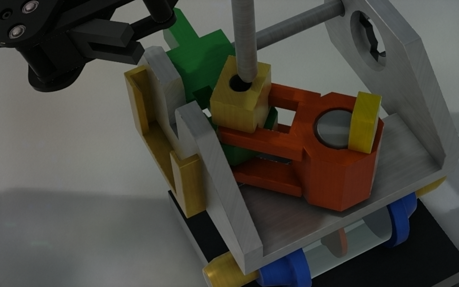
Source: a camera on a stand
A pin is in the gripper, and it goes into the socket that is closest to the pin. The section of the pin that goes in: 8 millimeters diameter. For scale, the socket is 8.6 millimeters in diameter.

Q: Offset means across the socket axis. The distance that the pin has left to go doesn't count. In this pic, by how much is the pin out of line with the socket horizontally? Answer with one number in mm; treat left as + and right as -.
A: -3.1 mm
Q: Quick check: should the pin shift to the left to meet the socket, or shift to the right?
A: It should shift to the left.
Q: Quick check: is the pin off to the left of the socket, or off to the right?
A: It's off to the right.
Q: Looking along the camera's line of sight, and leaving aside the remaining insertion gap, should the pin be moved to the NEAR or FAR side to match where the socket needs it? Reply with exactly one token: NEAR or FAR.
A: FAR
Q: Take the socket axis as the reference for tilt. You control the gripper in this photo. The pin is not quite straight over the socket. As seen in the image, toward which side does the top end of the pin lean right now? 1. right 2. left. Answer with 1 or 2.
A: 2
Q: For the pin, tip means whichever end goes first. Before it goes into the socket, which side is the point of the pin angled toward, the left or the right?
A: It's angled toward the right.
